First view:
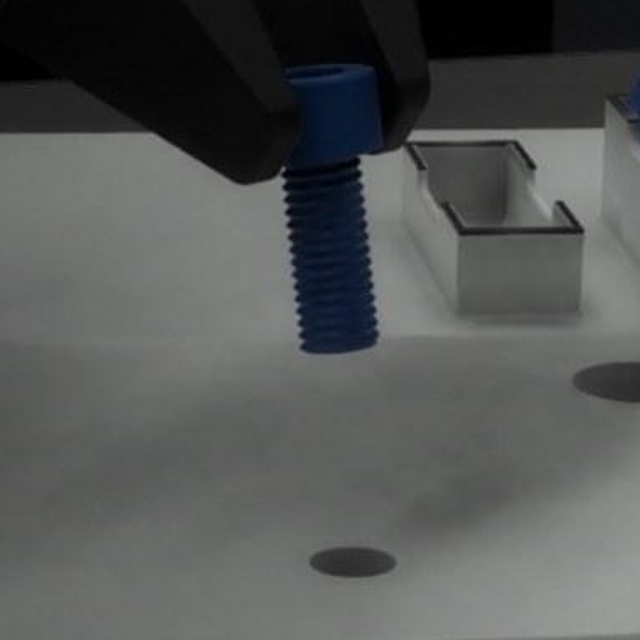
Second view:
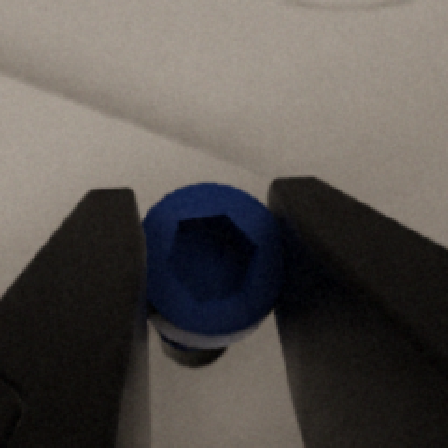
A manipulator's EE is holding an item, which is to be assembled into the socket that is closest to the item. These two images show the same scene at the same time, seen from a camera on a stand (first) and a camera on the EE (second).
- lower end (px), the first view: [340, 346]
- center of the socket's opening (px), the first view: [353, 561]
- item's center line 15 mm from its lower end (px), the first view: [325, 203]
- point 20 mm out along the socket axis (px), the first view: [356, 378]
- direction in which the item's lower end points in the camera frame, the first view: [0.08, 0.97, 0.24]
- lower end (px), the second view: [189, 310]
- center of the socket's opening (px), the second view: [193, 329]
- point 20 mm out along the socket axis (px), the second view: [193, 278]
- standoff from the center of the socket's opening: 22 mm
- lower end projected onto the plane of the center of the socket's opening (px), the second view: [189, 364]
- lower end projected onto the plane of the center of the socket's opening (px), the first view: [336, 547]
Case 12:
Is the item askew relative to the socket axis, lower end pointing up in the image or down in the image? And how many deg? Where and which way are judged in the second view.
8° up
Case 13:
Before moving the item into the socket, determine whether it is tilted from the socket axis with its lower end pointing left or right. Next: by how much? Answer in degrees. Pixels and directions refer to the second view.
3° left
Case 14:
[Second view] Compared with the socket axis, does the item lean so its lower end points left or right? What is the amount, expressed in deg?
3° left
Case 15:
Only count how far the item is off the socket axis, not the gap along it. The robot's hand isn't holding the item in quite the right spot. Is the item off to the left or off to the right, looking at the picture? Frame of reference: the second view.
It's off to the left.
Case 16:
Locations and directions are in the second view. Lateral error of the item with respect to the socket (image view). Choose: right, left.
Left
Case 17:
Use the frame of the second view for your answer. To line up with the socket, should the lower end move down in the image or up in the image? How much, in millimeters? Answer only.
4 mm up
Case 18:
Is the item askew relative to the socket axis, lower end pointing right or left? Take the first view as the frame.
right
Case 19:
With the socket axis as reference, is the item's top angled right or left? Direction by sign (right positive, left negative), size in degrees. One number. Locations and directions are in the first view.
-7
